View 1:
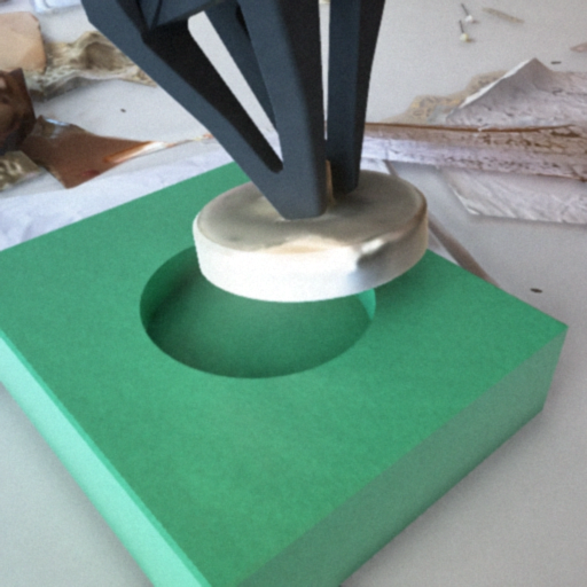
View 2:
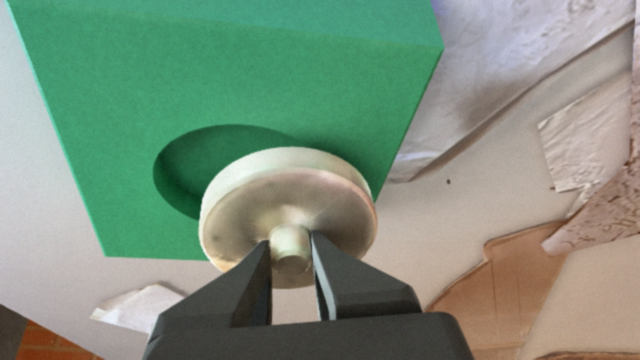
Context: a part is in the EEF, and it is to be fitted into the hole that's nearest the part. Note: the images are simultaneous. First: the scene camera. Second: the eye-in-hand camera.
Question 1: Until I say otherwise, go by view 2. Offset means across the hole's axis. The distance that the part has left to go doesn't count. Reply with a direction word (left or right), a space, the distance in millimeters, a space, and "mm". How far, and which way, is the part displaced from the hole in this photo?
right 18.9 mm

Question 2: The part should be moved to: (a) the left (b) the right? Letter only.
a

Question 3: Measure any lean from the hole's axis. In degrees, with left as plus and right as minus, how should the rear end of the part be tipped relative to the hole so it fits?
+2°

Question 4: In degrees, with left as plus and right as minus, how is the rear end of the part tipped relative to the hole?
-2°

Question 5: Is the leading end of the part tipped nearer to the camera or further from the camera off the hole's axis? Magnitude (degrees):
11° further

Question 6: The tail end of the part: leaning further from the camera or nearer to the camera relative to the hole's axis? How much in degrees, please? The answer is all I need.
11° nearer

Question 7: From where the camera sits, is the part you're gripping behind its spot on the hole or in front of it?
Behind

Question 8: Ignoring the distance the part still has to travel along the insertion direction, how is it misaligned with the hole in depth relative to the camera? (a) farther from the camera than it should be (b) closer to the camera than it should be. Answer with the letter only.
a

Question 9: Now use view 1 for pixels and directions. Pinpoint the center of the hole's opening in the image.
(258, 295)

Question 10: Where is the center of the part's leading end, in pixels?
(312, 248)

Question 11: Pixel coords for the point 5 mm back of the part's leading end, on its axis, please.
(311, 233)

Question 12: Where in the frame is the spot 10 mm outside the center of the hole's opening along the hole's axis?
(256, 268)

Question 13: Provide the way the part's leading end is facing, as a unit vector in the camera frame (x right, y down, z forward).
[0.11, 0.88, 0.47]

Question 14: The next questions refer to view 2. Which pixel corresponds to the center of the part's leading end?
(288, 212)

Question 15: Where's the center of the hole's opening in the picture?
(242, 184)

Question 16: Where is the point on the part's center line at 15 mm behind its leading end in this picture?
(290, 239)

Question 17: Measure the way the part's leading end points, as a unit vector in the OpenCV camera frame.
[-0.10, -0.66, 0.74]

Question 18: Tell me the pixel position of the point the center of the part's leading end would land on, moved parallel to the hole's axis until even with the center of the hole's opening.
(288, 192)

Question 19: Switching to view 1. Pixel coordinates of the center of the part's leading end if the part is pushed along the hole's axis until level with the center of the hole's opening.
(312, 275)

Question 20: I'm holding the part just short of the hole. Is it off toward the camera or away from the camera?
It's off away from the camera.

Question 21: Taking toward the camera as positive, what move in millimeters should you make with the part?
9.8 mm
